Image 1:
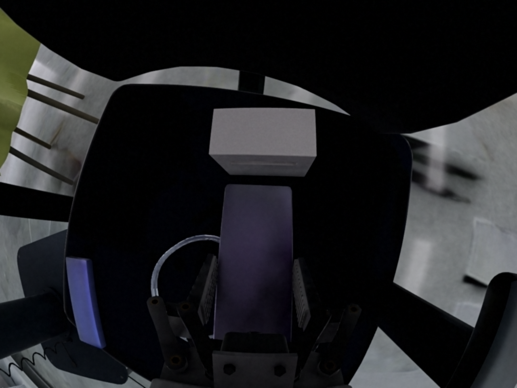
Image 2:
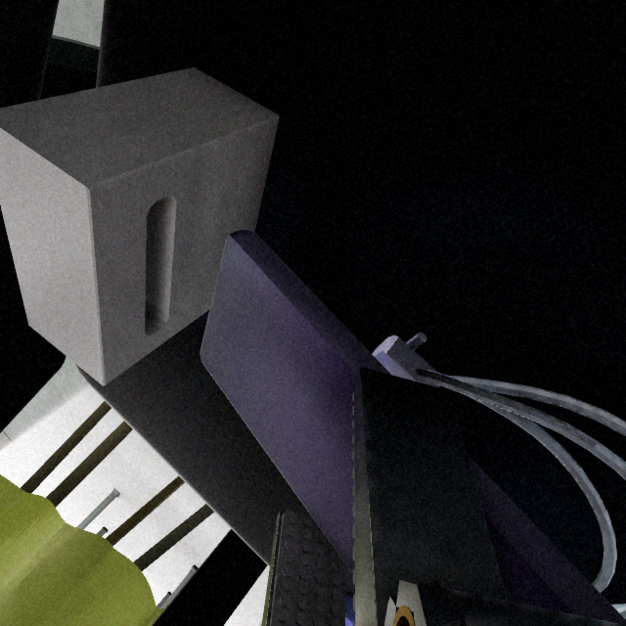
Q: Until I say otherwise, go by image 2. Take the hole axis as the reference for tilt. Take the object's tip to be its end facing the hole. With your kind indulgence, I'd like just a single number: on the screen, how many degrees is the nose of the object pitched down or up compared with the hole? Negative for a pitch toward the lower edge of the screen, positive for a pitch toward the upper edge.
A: +13.2°
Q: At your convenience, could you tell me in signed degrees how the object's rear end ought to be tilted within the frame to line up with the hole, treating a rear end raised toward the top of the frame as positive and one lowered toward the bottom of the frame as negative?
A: +13.2°
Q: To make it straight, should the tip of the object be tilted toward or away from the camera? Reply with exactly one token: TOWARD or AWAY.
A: TOWARD
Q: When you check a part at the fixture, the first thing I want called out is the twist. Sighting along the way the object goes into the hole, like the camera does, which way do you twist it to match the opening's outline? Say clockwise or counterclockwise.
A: counterclockwise
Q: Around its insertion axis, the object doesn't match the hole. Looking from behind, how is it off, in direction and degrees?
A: Clockwise by 5.4°
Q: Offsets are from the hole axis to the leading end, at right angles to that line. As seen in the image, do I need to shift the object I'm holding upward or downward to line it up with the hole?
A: downward
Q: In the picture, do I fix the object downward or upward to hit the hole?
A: Fix it downward in the picture.
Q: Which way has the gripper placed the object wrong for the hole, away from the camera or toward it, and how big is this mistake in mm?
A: Away from the camera, 9.7 mm.
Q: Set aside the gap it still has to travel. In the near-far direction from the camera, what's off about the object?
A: It's too far from the camera.
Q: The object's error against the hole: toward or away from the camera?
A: Away
